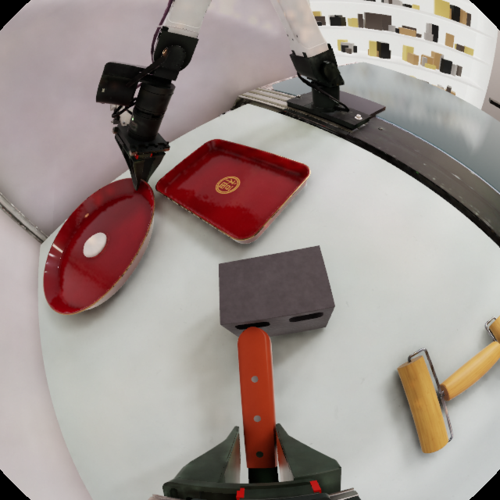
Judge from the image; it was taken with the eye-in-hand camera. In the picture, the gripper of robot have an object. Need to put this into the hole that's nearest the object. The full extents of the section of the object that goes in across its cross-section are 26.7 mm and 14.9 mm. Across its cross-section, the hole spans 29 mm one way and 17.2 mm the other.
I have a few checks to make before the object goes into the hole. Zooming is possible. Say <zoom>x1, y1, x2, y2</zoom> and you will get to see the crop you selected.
<zoom>180, 270, 350, 440</zoom>
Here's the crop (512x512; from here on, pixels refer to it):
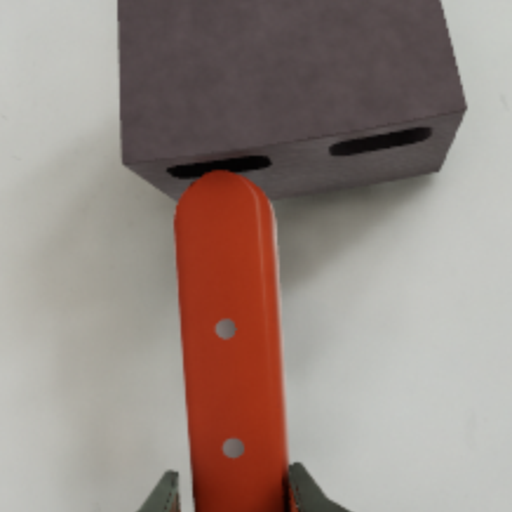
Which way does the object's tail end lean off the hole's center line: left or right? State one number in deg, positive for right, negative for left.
-1
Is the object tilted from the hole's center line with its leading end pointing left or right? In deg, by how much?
right, 1°
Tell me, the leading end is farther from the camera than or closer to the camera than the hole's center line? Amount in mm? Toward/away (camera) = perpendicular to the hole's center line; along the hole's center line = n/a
Hard to tell from this view: somewhere between 9.0 mm closer and 3.0 mm farther. I'd look again from closer, or from another side.
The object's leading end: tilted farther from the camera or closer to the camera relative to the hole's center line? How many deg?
farther, 6°
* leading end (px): (221, 178)
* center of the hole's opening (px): (219, 167)
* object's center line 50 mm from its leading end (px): (233, 358)
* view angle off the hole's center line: 76°
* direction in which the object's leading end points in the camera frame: [-0.05, -0.78, 0.62]
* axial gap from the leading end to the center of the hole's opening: 3.7 mm
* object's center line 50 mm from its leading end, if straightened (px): (238, 358)
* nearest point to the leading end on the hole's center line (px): (220, 180)
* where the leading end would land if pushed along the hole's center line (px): (220, 165)
